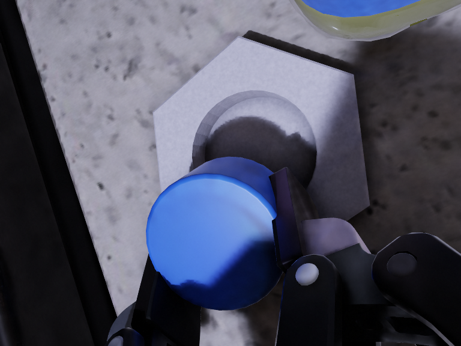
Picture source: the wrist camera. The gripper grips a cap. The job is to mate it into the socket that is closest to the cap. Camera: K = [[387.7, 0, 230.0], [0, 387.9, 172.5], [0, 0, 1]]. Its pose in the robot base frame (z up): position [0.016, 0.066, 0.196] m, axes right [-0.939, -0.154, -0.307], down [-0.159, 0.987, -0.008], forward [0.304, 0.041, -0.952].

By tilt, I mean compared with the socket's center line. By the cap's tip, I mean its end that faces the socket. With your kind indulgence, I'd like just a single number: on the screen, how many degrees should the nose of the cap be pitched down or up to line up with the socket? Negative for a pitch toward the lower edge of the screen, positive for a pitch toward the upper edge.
-14°
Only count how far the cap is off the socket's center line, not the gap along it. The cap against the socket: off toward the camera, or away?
away
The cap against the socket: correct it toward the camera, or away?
toward the camera
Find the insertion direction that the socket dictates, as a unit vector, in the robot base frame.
[0.00, 0.00, -1.00]
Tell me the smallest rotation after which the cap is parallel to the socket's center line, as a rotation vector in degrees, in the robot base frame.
[13, 5, 0]
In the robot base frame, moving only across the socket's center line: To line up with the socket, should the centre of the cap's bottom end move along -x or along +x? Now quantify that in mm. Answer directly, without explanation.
0 mm
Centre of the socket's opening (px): [251, 154]
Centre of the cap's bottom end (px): [234, 215]
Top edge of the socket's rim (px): [246, 90]
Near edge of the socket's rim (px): [316, 148]
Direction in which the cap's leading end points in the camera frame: [0.25, -0.23, 0.94]
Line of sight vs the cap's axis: 24°
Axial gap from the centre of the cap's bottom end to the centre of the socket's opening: 8 mm
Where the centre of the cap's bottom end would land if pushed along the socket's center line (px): [240, 213]
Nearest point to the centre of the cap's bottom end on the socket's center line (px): [245, 153]
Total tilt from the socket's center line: 14°
